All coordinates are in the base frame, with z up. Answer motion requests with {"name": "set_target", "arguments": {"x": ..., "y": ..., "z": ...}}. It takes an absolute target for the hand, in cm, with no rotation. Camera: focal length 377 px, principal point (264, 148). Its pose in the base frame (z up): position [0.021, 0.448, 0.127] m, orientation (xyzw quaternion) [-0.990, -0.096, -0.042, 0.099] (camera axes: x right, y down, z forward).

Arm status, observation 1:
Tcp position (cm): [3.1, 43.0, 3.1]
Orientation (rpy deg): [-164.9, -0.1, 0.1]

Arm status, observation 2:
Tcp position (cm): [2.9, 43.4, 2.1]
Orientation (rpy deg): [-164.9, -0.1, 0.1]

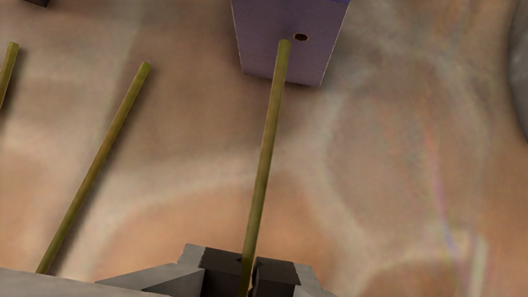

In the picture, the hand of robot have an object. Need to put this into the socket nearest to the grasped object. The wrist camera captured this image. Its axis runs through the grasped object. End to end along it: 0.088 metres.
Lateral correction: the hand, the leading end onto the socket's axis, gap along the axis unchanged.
{"name": "set_target", "arguments": {"x": 3.4, "y": 43.4, "z": 2.1}}

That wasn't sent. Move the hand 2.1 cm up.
{"name": "set_target", "arguments": {"x": 2.9, "y": 43.4, "z": 4.2}}

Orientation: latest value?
[-164.9, -0.1, 0.1]
